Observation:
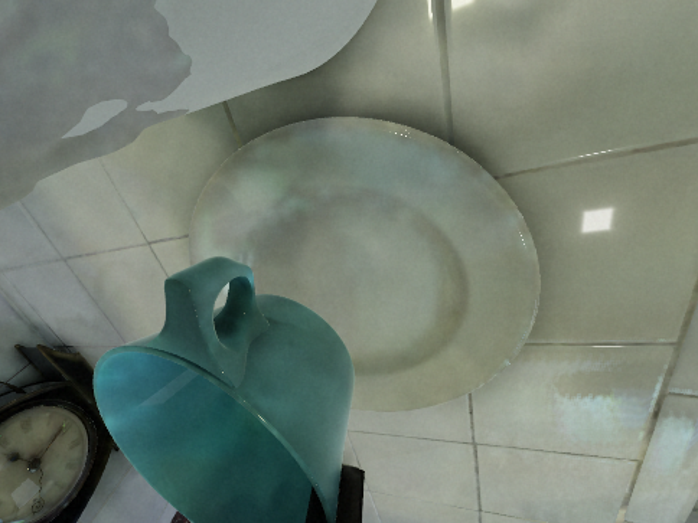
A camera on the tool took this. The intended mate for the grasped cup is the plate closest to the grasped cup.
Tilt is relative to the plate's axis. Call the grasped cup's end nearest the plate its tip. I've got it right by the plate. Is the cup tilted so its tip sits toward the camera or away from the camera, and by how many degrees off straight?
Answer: Tip away from the camera, 3°
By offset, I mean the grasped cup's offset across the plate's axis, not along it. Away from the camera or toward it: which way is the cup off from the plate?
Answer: toward
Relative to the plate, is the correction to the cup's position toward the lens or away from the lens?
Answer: Away from the lens
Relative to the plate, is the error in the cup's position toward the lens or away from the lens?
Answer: Toward the lens
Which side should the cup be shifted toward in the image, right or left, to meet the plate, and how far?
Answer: Right, 15.5 mm
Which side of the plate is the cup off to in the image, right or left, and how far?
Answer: Left, 15.5 mm
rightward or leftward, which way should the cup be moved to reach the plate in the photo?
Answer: rightward
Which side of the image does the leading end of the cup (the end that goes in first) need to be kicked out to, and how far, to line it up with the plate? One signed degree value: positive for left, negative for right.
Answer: 9°
